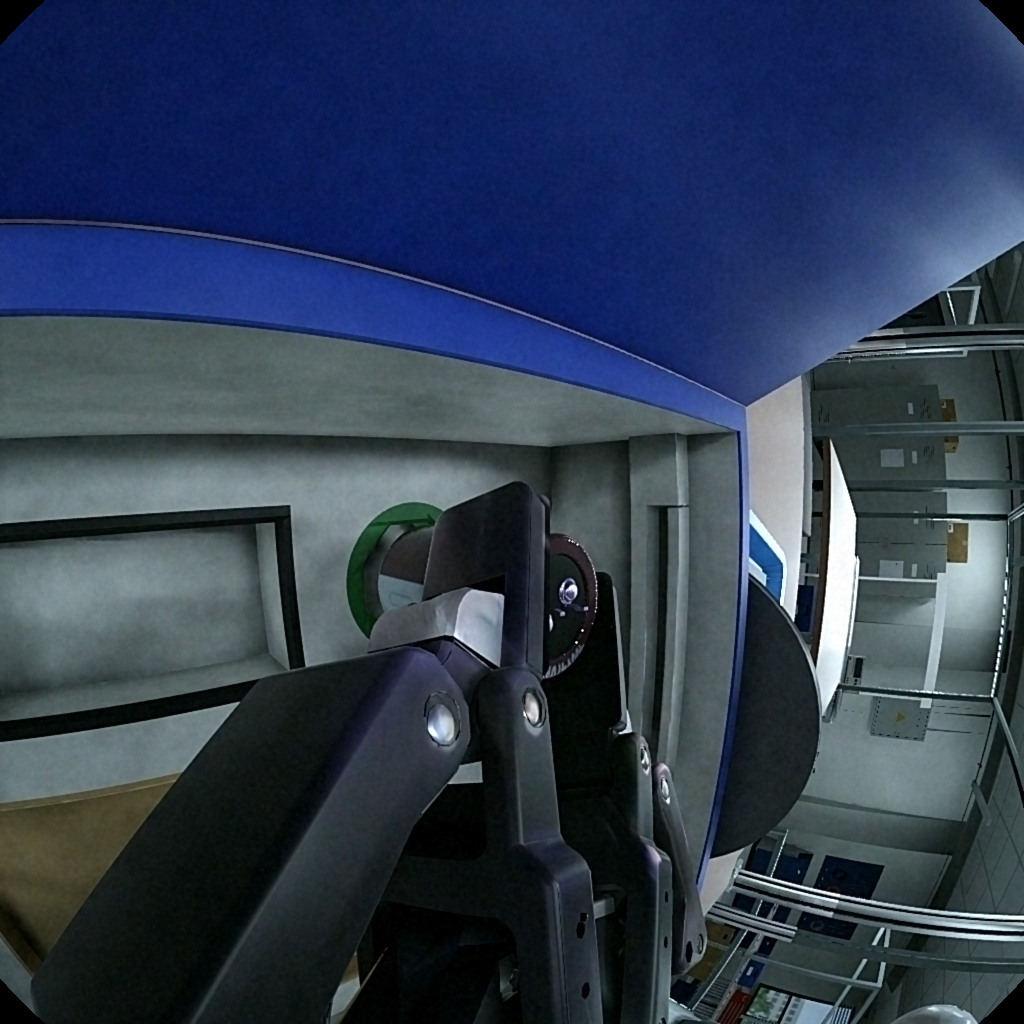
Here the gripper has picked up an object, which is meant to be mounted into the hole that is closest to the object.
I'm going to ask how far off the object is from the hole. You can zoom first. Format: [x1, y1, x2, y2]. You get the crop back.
[290, 470, 630, 810]
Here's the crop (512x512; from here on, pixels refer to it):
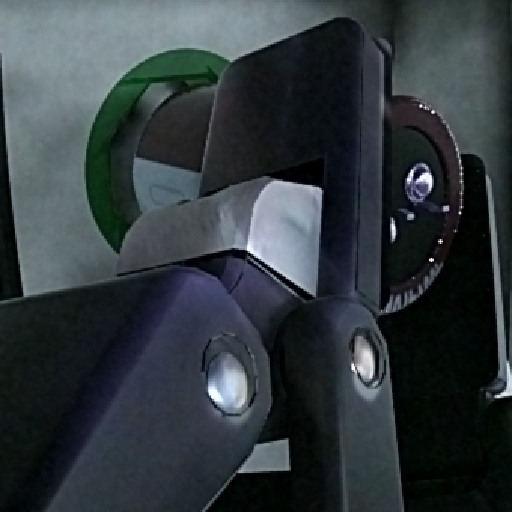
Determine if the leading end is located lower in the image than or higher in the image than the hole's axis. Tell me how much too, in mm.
0 mm
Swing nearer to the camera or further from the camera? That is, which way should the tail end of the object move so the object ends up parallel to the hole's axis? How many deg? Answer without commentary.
0°
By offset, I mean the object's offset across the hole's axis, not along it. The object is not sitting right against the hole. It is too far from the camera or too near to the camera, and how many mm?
Too near to the camera, by 2 mm.
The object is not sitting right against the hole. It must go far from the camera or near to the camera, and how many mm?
Far from the camera, by 2 mm.
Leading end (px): [201, 166]
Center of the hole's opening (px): [188, 164]
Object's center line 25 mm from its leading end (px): [295, 186]
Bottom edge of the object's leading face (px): [185, 247]
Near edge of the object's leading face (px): [131, 150]
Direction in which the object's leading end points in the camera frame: [-0.72, -0.02, 0.70]
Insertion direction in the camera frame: [-0.72, -0.01, 0.69]
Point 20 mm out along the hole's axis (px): [255, 178]
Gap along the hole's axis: 7 mm
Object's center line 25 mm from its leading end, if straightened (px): [296, 185]
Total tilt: 0°
